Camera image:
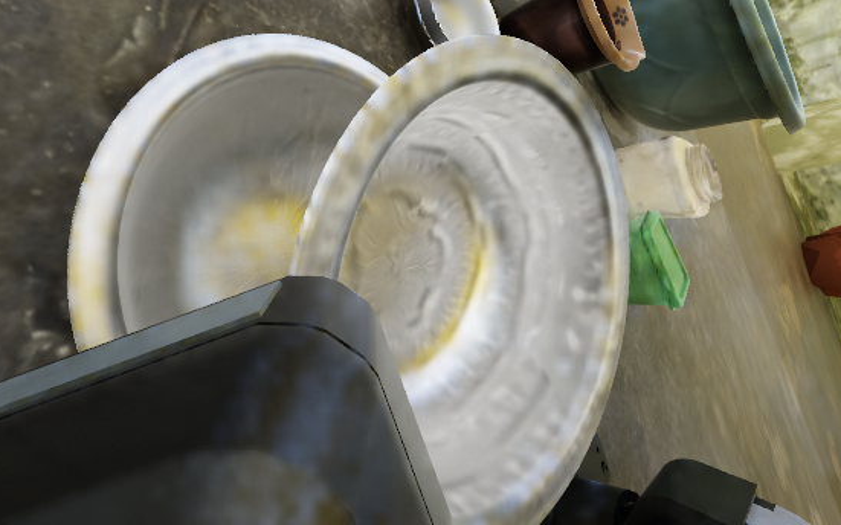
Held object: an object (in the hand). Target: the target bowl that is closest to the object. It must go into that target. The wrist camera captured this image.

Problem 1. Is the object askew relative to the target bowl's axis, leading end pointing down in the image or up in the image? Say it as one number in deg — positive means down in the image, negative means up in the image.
-13
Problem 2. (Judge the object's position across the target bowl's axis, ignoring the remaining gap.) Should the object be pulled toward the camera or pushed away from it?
pulled
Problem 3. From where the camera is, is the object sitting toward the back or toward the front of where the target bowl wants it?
back
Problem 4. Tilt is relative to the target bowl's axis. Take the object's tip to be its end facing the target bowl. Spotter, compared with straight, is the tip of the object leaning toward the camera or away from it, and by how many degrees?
Away from the camera, 5°
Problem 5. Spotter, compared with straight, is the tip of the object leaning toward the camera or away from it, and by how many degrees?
Away from the camera, 5°
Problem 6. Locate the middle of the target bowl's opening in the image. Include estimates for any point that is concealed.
[344, 243]
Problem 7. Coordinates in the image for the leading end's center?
[400, 262]
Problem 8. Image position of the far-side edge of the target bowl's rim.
[465, 226]
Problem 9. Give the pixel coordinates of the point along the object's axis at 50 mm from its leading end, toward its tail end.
[487, 283]
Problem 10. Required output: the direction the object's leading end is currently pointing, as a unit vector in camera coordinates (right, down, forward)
[-0.65, 0.02, 0.76]
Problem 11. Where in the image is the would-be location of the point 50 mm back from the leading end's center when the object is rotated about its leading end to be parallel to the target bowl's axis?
[490, 250]
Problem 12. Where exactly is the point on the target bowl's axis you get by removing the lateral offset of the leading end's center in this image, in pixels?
[388, 234]
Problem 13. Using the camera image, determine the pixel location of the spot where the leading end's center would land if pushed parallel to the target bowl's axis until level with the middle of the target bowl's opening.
[355, 268]
